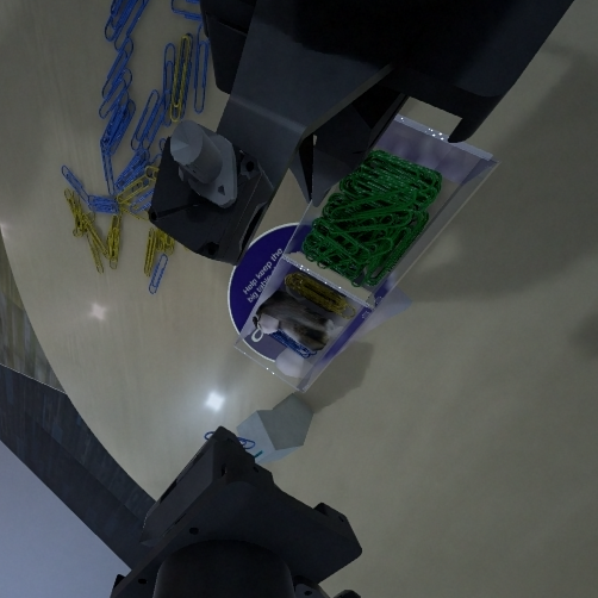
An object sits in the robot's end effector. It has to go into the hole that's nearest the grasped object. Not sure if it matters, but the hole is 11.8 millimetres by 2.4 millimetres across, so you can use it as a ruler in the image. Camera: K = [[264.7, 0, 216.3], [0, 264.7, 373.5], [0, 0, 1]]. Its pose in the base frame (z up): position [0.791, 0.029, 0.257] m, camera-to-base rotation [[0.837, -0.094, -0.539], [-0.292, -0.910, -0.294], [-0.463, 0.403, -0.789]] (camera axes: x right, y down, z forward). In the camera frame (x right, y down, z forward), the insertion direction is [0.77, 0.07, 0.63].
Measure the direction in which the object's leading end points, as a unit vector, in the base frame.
[0.32, -0.69, -0.65]
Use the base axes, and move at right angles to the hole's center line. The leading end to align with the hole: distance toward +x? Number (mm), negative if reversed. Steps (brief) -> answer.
Move toward the bottom of the picture ≈ 7.1 mm, along [0.20, -0.82, 0.54]
Move away from the viewer ≈ 4.9 mm, along [-0.93, -0.33, -0.15]
x: 7.1 × 0.2 + 4.9 × -0.93 = -3.1 mm
Final answer: -3.1
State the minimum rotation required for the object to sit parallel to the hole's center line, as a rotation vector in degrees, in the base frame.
[15, 4, 3]
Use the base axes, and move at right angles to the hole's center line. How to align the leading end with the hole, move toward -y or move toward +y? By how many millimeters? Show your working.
Move toward the bottom of the picture ≈ 7.1 mm, along [0.20, -0.82, 0.54]
Move away from the viewer ≈ 4.9 mm, along [-0.93, -0.33, -0.15]
y: 7.1 × -0.82 + 4.9 × -0.33 = -7.4 mm
Final answer: -y, 7.4 mm
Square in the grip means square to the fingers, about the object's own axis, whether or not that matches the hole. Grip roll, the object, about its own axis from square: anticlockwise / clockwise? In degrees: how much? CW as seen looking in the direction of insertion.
Unclear from this view: somewhere between 11° clockwise and 19° anticlockwise. A closer look or another angle would help.
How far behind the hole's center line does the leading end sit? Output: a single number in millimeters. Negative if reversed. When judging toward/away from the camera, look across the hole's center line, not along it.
-4.9
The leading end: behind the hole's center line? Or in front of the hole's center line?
in front
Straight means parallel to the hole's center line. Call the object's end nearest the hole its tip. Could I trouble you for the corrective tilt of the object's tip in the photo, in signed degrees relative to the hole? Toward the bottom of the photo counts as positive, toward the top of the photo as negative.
-16°
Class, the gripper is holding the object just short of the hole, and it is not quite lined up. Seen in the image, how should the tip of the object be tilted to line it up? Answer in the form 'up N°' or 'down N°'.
up 16°
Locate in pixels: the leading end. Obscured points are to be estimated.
[253, 446]
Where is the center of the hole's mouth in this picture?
[258, 454]
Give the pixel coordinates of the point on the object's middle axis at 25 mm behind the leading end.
[231, 440]
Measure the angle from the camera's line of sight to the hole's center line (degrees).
43°
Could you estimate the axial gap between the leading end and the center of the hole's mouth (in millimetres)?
8.7 mm
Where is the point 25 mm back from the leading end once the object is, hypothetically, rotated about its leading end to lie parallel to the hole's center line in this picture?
[231, 449]
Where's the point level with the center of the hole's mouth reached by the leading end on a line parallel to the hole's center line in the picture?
[260, 445]
